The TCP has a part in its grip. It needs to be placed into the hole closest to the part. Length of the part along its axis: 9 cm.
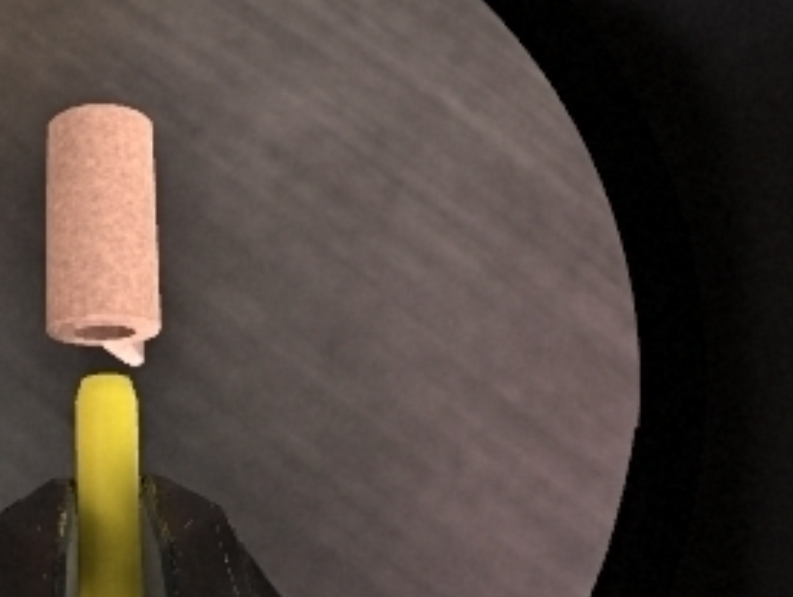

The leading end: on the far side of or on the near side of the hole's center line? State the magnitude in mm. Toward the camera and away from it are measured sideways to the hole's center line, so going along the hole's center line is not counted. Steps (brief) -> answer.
Leading end at (106, 380), hole at (103, 333)
Gap along the axis ≈ 7.4 mm
Pushed straight in, it lands at (104, 328)
Its miss has a component of 4.3 px to the near side
Scale that way ≈ 1.59 px/mm
Offset = 4.3 / 1.59 = 2.7 mm
=> 2.7 mm to the near side
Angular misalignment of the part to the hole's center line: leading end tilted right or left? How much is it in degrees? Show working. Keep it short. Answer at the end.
Leading end at (106, 380)
20 mm back along its center line: (109, 522)
If it were straight, that would be at (110, 522)
The difference has a component of 1.6 px left
At about 7.4 px/mm, that's 1.6 / 7.4 = 0.2 mm
Its rear end leans asin(0.2 / 20) = 1° that way, so its leading end points right
=> 1° right
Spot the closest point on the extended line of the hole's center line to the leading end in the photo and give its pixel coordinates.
(104, 383)
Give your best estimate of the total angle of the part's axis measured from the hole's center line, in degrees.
5
